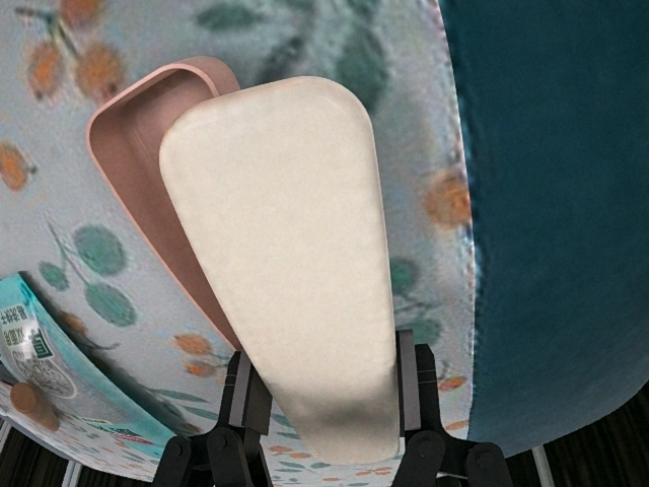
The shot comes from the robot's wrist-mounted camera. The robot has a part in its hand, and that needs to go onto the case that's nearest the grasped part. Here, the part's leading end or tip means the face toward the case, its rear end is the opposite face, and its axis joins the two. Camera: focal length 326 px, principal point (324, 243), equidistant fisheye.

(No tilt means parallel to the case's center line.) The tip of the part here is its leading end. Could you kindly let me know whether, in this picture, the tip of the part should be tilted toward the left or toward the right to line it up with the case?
The tip should be tilted toward the left.
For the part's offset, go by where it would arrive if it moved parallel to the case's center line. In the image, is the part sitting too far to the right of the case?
Yes
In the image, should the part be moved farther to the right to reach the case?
No
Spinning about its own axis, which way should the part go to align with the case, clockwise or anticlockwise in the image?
It should go anticlockwise.
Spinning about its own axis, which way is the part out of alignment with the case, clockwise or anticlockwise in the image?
It's out clockwise.
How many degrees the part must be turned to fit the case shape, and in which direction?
8° counterclockwise
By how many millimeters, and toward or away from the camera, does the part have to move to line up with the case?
9.2 mm toward the camera.
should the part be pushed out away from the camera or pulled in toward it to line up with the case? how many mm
pulled in toward the camera, 9.2 mm
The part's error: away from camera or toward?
Away from the camera.
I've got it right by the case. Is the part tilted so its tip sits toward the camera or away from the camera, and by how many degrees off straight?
Tip away from the camera, 3°
